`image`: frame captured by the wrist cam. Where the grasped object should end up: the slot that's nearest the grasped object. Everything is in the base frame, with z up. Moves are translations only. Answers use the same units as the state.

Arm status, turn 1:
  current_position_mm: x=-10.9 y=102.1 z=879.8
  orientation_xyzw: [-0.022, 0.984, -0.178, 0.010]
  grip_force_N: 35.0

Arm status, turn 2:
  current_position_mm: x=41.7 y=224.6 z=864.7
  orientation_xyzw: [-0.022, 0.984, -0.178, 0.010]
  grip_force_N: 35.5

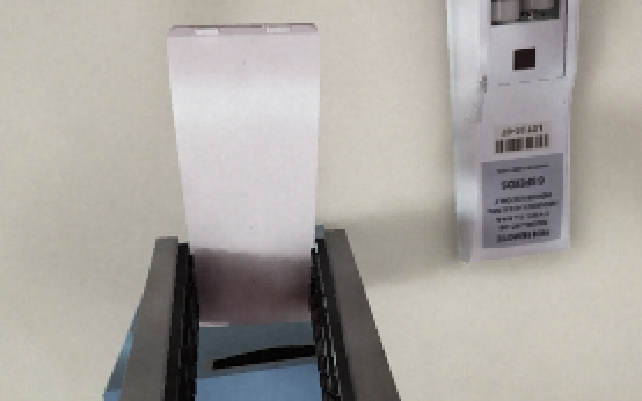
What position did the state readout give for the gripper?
x=41.7 y=224.6 z=864.7
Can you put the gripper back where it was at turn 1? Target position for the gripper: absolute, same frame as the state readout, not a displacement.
x=-10.9 y=102.1 z=879.8
